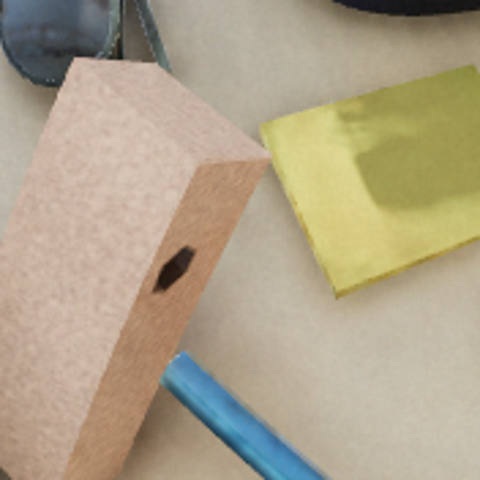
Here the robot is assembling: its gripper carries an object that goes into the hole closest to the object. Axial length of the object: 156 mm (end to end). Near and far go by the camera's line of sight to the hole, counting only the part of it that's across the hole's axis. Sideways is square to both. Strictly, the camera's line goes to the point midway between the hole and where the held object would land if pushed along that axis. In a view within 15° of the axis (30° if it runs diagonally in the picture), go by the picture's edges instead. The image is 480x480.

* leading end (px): (173, 363)
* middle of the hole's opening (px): (174, 269)
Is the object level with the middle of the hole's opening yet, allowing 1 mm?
no
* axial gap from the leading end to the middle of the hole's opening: 9 mm
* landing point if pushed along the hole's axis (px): (136, 330)
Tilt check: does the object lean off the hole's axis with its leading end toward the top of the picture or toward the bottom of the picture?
up
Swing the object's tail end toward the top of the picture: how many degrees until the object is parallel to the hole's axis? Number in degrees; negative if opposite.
3
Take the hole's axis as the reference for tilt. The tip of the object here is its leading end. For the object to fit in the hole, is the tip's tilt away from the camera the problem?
No
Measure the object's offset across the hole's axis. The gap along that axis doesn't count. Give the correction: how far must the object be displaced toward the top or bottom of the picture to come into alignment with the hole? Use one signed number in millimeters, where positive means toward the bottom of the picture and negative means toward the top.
-12 mm
